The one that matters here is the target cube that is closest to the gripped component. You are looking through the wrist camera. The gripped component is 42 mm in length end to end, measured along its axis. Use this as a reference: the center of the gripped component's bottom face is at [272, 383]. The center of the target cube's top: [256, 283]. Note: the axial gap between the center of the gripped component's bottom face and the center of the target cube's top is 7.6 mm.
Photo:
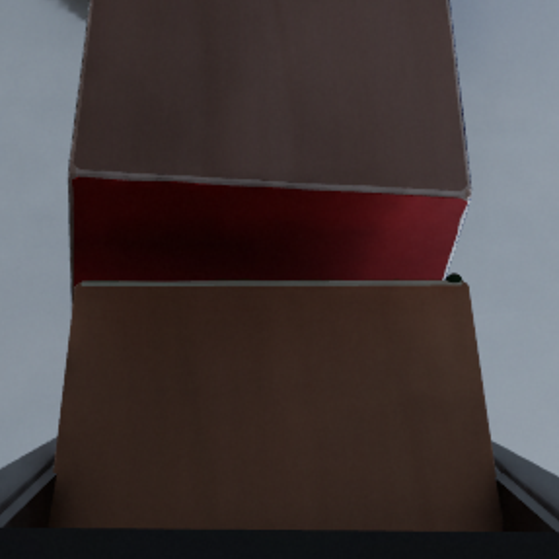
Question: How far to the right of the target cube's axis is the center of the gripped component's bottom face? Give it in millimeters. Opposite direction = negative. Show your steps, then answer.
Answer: Leading end at [272, 383], target cube at [256, 283]
Gap along the axis ≈ 7.6 mm
Pushed straight on, it lands at [273, 309]
Its miss has a component of 16.7 px to the right
Scale that way ≈ 9.23 px/mm
Offset = 16.7 / 9.23 = 1.8 mm
Answer: +1.8
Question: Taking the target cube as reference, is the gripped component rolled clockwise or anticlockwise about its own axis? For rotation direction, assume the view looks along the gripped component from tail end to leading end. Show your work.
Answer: Across its leading end, its midline runs from [89, 384] to [457, 383]
Matched to the target cube, that would run from [89, 375] to [455, 392]
So it's rolled about 5° anticlockwise
Answer: anticlockwise
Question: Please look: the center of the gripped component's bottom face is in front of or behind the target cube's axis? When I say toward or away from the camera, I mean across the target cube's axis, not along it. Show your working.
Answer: Leading end at [272, 383], target cube at [256, 283]
Gap along the axis ≈ 7.6 mm
Pushed straight on, it lands at [273, 309]
Its miss has a component of 25.7 px away from the viewer
Scale that way ≈ 4.42 px/mm
Offset = 25.7 / 4.42 = 5.8 mm
Answer: behind
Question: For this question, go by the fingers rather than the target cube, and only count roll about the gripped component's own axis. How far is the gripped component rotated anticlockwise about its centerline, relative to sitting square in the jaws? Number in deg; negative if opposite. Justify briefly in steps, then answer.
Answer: Across its leading end, its midline runs from [89, 384] to [457, 383]
Square in the fingers, that would run from [89, 382] to [457, 384]
So it's rolled about 1° anticlockwise
Answer: +1
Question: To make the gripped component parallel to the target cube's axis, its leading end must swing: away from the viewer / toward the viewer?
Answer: toward
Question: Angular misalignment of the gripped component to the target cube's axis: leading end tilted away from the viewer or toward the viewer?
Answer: away
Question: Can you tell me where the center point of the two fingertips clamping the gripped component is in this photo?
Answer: [262, 474]
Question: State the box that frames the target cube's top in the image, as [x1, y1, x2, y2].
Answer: [64, 172, 475, 377]
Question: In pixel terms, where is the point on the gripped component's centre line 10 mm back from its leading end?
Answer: [274, 485]
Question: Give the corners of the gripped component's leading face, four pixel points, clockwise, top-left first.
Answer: [74, 269], [468, 268], [447, 484], [102, 484]
